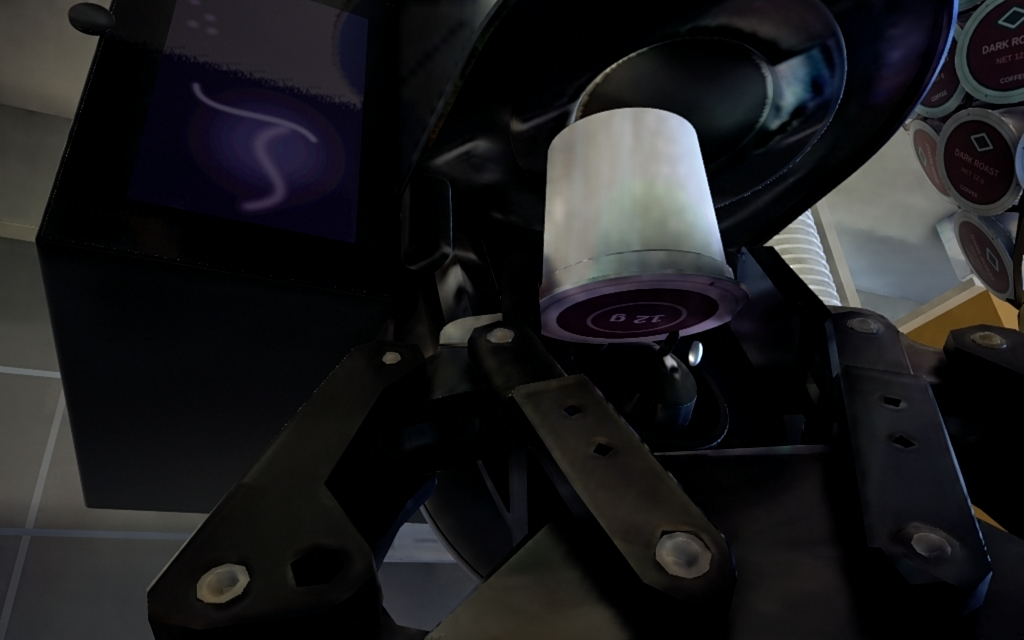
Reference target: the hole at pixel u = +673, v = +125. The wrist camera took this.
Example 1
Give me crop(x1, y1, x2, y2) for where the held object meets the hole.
crop(320, 0, 830, 510)
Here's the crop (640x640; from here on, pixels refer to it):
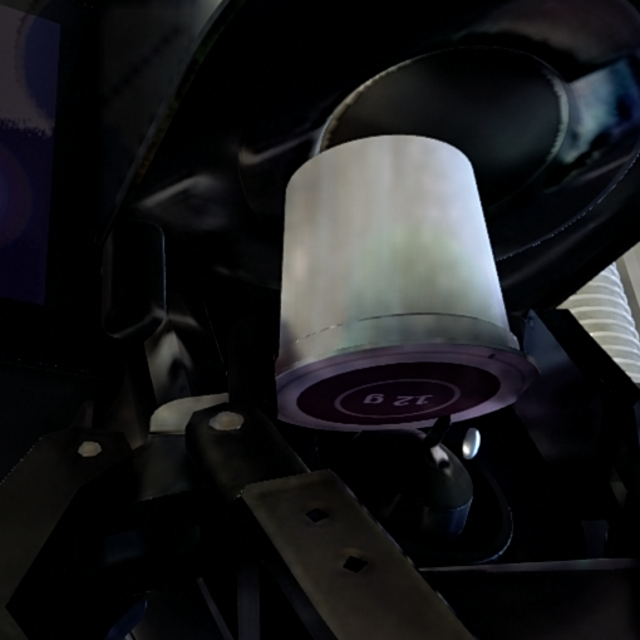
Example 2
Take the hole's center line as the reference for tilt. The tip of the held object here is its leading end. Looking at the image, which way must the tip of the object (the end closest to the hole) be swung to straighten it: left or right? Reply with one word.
left
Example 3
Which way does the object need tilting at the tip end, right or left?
Left
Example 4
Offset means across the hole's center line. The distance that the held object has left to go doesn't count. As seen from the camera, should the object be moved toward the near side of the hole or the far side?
far
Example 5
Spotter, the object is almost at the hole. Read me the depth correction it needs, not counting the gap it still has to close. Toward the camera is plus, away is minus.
-6.0 mm
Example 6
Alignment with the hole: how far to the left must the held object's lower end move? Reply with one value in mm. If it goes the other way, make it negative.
-13.9
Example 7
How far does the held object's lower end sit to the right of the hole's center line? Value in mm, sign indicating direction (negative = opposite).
-13.9
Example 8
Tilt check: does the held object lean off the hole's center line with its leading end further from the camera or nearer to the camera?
Nearer
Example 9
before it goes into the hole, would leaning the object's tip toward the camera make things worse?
yes
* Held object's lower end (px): (377, 185)
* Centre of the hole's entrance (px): (443, 157)
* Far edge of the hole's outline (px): (456, 237)
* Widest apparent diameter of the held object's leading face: 188 px
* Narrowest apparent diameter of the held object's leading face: 96 px
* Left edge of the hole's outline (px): (314, 190)
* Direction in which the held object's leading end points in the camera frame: [-0.04, -0.95, 0.30]
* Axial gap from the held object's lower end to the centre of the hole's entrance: 8.3 mm
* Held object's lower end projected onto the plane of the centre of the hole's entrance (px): (372, 155)
